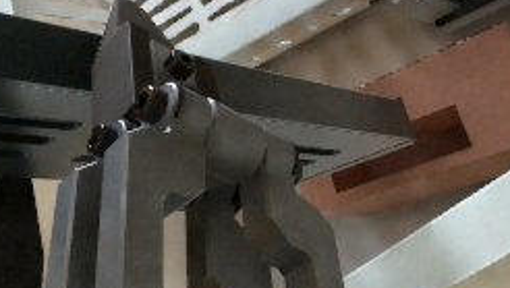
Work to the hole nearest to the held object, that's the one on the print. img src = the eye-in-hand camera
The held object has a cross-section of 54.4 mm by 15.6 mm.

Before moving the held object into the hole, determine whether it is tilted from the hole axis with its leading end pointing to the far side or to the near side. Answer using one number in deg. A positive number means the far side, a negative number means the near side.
1

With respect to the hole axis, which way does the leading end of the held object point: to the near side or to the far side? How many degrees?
1° to the far side

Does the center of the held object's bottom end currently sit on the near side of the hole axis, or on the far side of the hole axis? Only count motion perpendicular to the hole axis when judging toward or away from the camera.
far side

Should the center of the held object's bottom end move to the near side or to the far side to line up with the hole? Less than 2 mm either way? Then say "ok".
near side
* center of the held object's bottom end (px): [362, 149]
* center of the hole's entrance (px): [392, 151]
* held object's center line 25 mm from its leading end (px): [327, 145]
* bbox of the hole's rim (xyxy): [324, 103, 472, 193]
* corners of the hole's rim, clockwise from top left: [324, 155], [455, 103], [472, 146], [336, 193]
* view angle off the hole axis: 27°
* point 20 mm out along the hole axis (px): [365, 147]
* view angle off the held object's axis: 28°
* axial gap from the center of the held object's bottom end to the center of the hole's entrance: 16.6 mm
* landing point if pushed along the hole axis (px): [384, 152]
